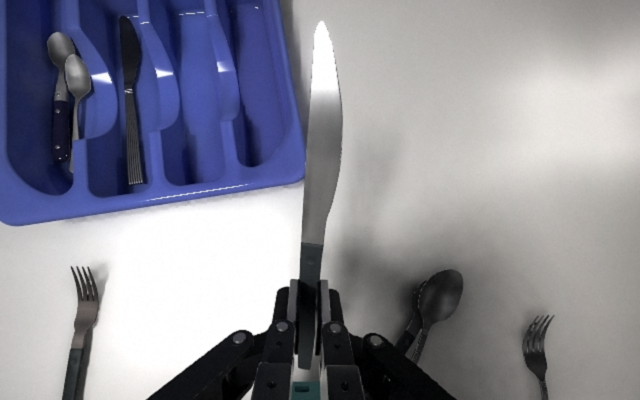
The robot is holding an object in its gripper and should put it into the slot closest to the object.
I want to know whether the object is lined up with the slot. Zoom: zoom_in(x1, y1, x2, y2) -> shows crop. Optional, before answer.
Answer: zoom_in(250, 300, 350, 400)
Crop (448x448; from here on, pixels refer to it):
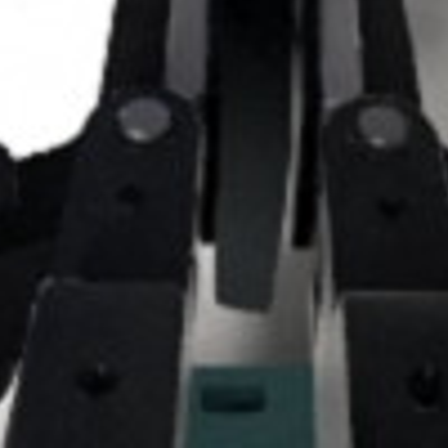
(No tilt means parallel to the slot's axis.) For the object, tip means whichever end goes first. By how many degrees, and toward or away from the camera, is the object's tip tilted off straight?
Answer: 2 degrees, toward the camera.
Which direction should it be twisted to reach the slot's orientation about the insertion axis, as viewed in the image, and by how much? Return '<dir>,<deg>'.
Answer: counterclockwise,10
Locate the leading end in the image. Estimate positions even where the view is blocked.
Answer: (242, 304)
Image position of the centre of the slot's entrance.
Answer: (233, 400)
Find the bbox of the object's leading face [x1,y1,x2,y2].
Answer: [214, 289, 271, 318]
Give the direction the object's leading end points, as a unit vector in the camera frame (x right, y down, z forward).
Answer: [-0.07, 0.91, 0.40]
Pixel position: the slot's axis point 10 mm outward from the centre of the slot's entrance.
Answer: (235, 367)
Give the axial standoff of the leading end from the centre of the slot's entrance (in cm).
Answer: 3.0 cm
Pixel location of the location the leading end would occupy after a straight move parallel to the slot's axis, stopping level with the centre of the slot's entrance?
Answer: (237, 404)
